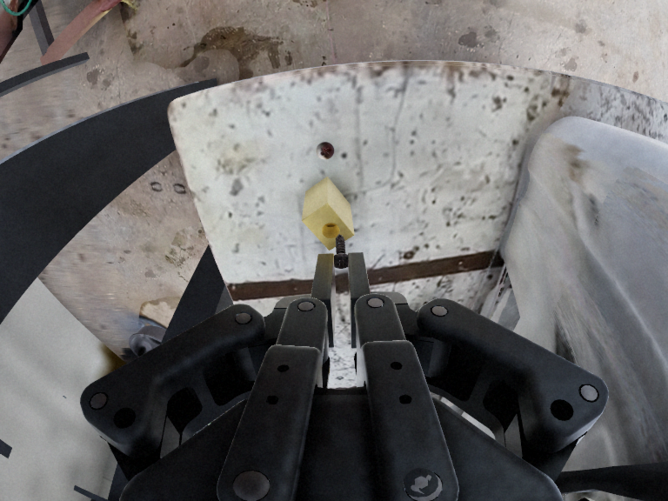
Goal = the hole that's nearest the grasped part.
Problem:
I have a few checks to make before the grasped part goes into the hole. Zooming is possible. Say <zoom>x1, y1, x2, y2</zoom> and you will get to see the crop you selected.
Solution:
<zoom>290, 190, 390, 290</zoom>
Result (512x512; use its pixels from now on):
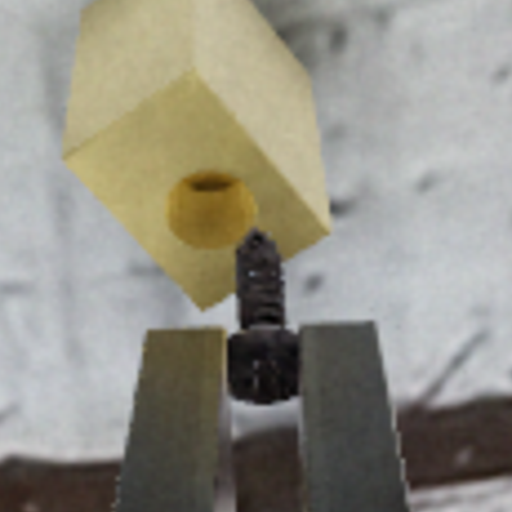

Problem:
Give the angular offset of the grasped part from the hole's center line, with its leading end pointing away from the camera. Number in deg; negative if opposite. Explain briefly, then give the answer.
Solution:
Leading end at [255, 231]
10 mm back along its center line: [260, 320]
If it were straight, that would be at [259, 294]
The difference has a component of 28.7 px away from the camera
At about 9.58 px/mm, that's 28.7 / 9.58 = 3.0 mm
Its back end leans asin(3.0 / 10) = 17° that way, so its leading end points toward the camera
Answer: -17

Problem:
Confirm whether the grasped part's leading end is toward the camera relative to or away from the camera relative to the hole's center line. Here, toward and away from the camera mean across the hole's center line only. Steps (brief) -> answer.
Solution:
Leading end at [255, 231], hole at [210, 210]
Gap along the axis ≈ 1.4 mm
Pushed straight in, it lands at [254, 222]
Its miss has a component of 13.9 px away from the camera
Scale that way ≈ 9.39 px/mm
Offset = 13.9 / 9.39 = 1.5 mm
Answer: Away

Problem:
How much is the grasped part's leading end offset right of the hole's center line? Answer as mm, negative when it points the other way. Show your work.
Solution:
Leading end at [255, 231], hole at [210, 210]
Gap along the axis ≈ 1.4 mm
Pushed straight in, it lands at [254, 222]
Its miss has a component of 44.1 px right
Scale that way ≈ 11.07 px/mm
Offset = 44.1 / 11.07 = 4.0 mm
Answer: +4.0

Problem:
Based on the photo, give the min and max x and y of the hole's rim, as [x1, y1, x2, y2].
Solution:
[164, 171, 255, 249]

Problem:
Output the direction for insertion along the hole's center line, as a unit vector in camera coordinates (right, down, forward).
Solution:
[-0.02, -0.58, 0.82]

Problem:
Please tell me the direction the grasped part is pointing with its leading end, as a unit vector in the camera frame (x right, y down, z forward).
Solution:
[-0.03, -0.80, 0.60]

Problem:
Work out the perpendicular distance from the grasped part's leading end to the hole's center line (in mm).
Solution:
4.2 mm
